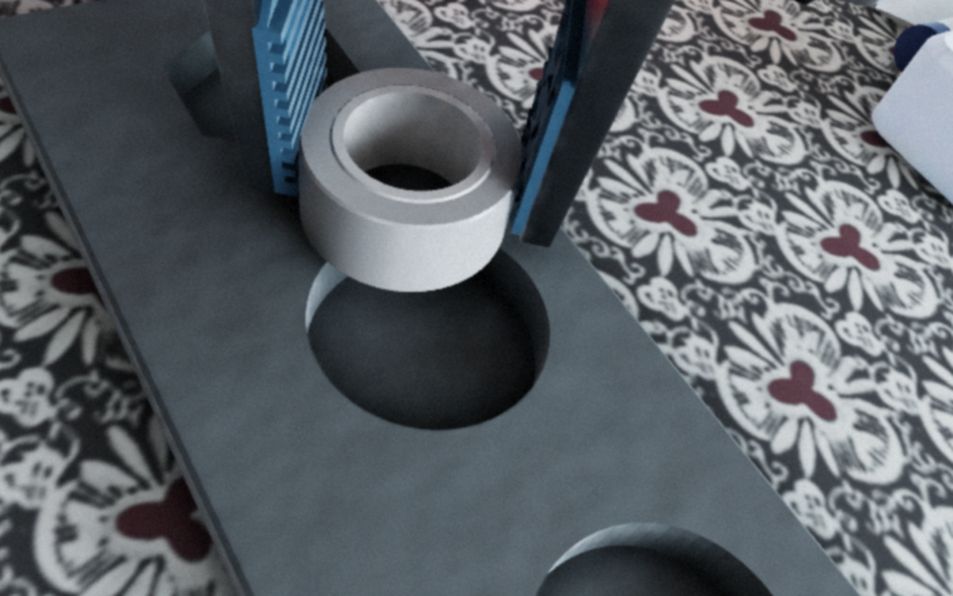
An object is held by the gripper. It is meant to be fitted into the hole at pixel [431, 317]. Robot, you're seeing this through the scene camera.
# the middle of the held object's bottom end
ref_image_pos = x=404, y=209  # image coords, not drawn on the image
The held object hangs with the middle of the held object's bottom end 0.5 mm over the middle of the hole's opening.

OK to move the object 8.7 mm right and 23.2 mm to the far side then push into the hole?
Not yet. That move goes the wrong way. Shift the object 8.7 mm right and 23.2 mm to the near side. Then guide it straight in.
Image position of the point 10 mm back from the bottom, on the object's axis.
x=409, y=174
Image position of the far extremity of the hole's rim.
x=447, y=226
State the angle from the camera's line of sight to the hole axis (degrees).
34
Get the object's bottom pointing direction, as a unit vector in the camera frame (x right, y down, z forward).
[-0.17, 0.58, 0.79]
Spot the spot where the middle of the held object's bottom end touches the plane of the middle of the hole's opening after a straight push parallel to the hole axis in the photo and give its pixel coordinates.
x=404, y=211
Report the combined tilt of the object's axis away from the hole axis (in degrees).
1
